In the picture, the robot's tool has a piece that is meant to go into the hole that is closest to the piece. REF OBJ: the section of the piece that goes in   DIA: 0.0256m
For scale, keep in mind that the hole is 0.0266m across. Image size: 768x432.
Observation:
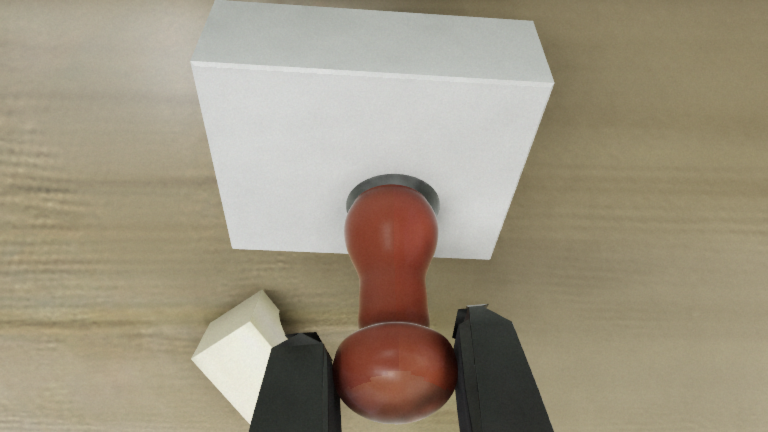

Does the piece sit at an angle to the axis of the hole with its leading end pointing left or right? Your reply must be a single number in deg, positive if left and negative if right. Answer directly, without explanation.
0.7
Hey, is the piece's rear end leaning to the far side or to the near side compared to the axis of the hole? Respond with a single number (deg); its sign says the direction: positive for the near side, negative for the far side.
-1.2
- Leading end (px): (390, 209)
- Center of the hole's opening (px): (392, 207)
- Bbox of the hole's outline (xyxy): [345, 173, 439, 236]
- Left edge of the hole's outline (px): (345, 208)
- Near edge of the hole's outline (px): (392, 173)
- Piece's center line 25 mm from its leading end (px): (392, 285)
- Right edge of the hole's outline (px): (440, 206)
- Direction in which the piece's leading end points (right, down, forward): [-0.01, -0.77, 0.64]
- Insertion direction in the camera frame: [0.00, -0.75, 0.66]
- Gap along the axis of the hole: 1.4 mm
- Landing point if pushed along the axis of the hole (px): (390, 206)
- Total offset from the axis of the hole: 0.9 mm
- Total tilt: 1.4°
